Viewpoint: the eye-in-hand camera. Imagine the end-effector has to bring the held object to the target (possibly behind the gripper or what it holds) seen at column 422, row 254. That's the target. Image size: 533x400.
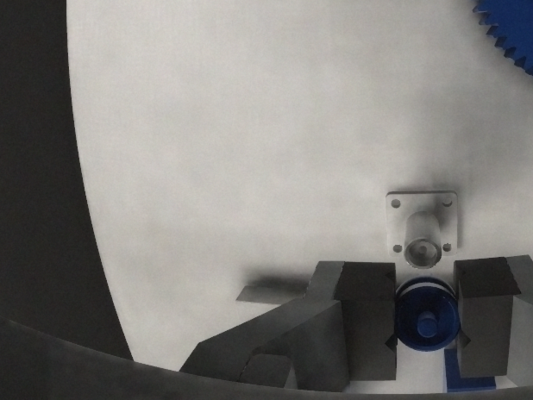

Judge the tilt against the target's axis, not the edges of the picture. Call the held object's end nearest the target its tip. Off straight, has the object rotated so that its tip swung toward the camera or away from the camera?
Away from the camera
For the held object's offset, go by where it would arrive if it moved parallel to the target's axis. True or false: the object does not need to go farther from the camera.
True
